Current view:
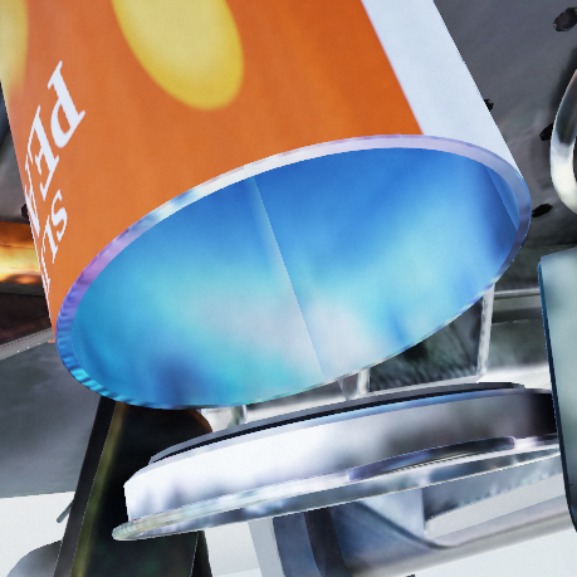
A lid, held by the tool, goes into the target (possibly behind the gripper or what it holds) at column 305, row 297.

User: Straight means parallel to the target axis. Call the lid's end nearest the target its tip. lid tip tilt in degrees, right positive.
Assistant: 7
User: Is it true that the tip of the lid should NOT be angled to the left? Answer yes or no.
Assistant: no
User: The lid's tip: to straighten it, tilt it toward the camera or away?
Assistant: Away, by 11°.
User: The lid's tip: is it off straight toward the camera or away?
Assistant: Toward, by 11°.
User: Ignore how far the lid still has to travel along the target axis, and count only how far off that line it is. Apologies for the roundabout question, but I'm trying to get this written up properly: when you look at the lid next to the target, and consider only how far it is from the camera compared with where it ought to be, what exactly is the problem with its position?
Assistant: It's too far from the camera
